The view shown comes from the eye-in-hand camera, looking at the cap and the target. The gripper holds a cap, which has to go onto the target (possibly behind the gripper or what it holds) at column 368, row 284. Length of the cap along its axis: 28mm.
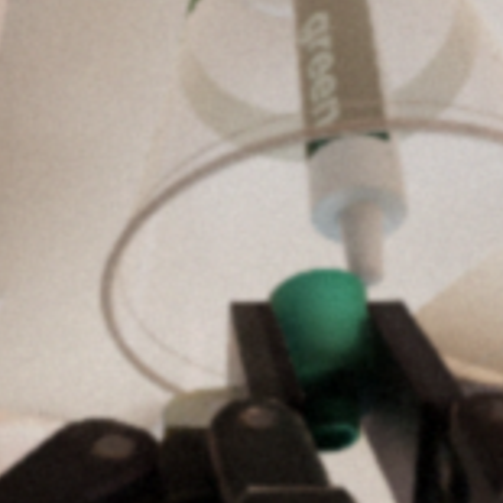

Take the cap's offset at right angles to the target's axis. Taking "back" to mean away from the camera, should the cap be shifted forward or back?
back

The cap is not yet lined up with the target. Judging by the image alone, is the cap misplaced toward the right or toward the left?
Toward the left

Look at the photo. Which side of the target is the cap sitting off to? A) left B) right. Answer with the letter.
A

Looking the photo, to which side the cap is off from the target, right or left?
Left
